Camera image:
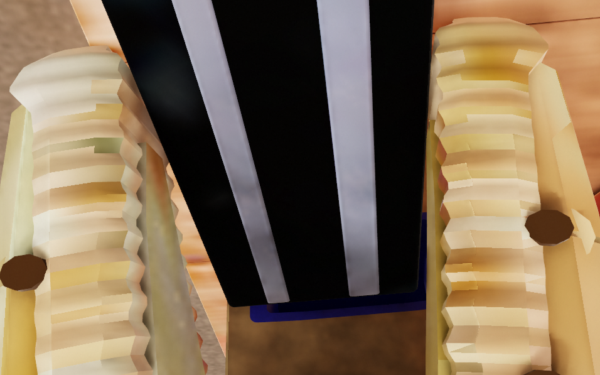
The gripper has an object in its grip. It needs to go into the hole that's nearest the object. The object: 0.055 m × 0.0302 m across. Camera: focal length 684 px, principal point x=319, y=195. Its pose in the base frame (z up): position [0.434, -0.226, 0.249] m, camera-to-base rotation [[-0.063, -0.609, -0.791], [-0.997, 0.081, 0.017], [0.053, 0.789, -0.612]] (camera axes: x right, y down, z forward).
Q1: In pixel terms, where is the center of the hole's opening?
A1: x=351, y=264
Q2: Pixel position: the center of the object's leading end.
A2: x=320, y=257
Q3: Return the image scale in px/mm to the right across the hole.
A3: 3.1
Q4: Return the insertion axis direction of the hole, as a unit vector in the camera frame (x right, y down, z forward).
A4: [0.06, 0.61, 0.79]
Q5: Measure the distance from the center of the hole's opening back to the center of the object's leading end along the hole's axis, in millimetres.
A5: 16
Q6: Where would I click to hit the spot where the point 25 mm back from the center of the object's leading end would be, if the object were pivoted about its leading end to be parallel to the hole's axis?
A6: x=314, y=208
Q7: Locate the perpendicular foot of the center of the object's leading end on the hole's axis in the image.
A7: x=350, y=237
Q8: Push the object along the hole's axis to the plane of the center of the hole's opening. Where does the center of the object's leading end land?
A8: x=323, y=284
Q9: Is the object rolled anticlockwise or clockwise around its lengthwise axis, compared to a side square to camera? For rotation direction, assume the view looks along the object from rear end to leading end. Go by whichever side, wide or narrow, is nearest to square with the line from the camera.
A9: Clockwise
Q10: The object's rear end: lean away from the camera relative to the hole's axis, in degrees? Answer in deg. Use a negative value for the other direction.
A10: -1
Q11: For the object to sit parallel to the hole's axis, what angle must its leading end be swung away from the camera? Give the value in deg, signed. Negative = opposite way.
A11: -1
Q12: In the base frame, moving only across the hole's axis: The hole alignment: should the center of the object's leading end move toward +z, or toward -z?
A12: -z
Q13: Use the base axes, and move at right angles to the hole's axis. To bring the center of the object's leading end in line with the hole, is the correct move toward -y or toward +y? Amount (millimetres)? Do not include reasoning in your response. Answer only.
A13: 9 mm -y
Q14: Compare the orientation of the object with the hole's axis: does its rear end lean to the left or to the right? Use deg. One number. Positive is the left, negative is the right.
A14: 1
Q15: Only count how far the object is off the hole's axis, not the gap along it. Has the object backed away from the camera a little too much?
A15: No
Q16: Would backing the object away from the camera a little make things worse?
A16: No
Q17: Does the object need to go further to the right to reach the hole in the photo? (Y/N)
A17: Y
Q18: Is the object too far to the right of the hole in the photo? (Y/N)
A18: N
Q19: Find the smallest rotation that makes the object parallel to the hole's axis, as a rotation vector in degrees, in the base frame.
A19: [0, 1, -1]
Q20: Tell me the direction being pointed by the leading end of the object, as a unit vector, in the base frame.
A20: [-1.00, -0.03, -0.02]
